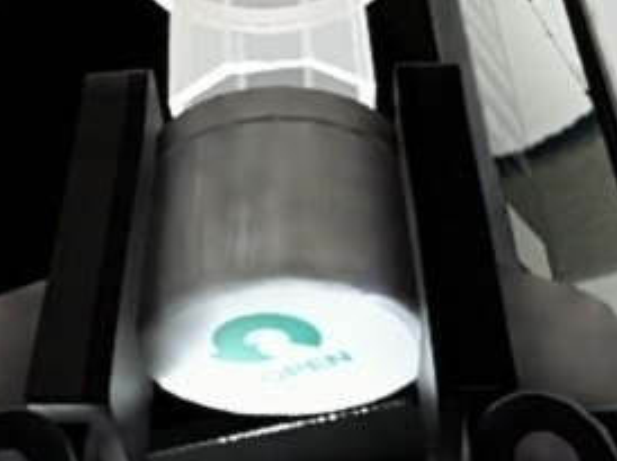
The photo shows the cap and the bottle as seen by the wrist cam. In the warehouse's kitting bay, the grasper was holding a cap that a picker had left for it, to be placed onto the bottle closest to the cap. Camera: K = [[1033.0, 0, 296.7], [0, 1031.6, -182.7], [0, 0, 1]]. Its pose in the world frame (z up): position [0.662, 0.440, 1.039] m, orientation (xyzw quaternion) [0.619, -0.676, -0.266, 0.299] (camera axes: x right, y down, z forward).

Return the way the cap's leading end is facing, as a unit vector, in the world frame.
[-0.17, -0.05, -0.98]
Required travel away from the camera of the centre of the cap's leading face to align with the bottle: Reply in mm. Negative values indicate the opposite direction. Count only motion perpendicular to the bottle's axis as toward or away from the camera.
-4
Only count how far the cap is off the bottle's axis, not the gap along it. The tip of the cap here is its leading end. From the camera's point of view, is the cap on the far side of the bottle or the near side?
The far side
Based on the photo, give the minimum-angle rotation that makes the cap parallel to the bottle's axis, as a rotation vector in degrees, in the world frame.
[3, -10, 0]
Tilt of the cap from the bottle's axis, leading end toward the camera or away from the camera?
away
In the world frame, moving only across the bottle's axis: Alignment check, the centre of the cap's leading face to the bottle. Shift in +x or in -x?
+x
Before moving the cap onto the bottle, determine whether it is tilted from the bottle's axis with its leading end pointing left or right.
right
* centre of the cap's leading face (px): (280, 170)
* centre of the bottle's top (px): (274, 113)
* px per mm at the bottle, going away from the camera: 4.0
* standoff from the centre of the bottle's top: 5 mm
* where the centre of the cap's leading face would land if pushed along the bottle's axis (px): (278, 128)
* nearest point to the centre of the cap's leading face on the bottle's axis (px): (277, 155)
